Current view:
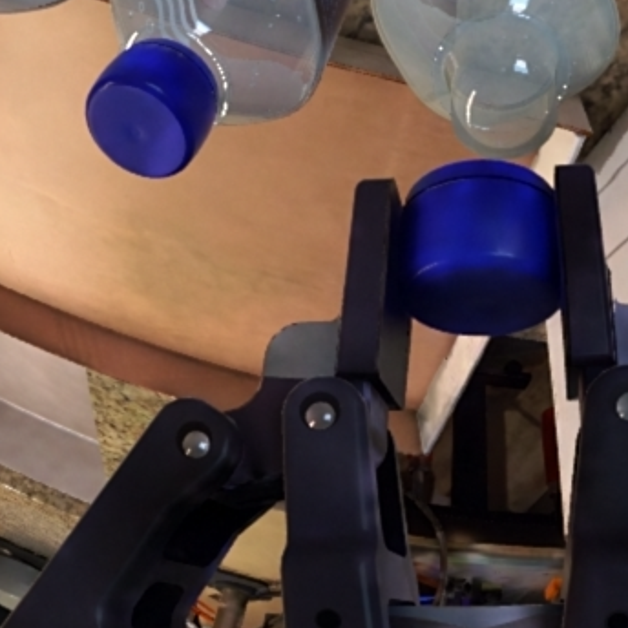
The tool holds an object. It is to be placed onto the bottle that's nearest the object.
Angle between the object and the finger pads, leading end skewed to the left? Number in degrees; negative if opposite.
0
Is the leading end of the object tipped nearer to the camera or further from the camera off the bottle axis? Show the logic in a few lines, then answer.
Leading end at [481, 204]
20 mm back along its center line: [481, 296]
If it were straight, that would be at [482, 282]
The difference has a component of 16.8 px further from the camera
At about 3.86 px/mm, that's 16.8 / 3.86 = 4.4 mm
Its tail end leans asin(4.4 / 20) = 13° that way, so its leading end points nearer to the camera
=> nearer
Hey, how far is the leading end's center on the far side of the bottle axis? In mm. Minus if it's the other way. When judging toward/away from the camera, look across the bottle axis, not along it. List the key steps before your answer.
Leading end at [481, 204], bottle at [504, 117]
Gap along the axis ≈ 23.5 mm
Pushed straight on, it lands at [480, 134]
Its miss has a component of 15.1 px further from the camera
Scale that way ≈ 3.8 px/mm
Offset = 15.1 / 3.8 = 4.0 mm
=> +4.0
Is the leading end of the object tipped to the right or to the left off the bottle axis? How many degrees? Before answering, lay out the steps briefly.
Leading end at [481, 204]
20 mm back along its center line: [481, 296]
If it were straight, that would be at [482, 282]
The difference has a component of 1.7 px to the left
At about 6.0 px/mm, that's 1.7 / 6.0 = 0.3 mm
Its tail end leans asin(0.3 / 20) = 1° that way, so its leading end points to the right
=> 1° right
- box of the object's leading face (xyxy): [405, 156, 557, 245]
